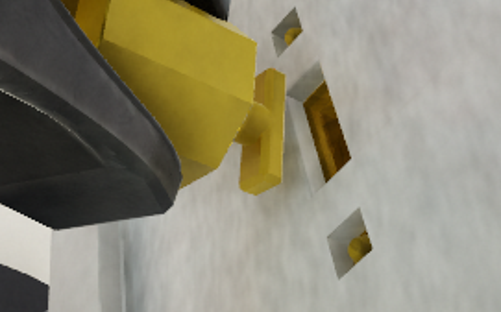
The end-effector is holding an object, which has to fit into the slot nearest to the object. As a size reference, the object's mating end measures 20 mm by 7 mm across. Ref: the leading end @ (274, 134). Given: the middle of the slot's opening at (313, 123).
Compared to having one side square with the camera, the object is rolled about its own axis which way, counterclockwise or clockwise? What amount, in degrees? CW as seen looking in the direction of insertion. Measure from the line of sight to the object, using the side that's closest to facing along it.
Counterclockwise, 33.8°
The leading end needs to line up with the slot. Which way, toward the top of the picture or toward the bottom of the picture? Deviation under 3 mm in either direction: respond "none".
Up
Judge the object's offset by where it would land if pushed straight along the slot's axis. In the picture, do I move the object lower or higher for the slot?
Move it higher in the picture.
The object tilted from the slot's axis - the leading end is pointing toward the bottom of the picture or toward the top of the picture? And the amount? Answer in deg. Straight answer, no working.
Up, 0.7°
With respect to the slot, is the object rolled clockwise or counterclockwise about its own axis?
Clockwise
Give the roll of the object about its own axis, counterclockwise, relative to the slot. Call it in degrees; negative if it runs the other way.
-20.3
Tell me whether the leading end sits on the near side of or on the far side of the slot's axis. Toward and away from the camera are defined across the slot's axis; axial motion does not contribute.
Far side
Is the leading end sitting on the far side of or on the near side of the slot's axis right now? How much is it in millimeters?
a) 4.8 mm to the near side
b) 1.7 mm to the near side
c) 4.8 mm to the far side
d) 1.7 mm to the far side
c
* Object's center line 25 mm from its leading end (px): (142, 78)
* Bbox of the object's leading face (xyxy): [256, 72, 290, 199]
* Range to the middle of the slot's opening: 14.5 cm
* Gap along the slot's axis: 2.9 mm
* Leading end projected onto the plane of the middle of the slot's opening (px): (287, 140)
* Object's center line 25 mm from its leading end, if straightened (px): (144, 76)
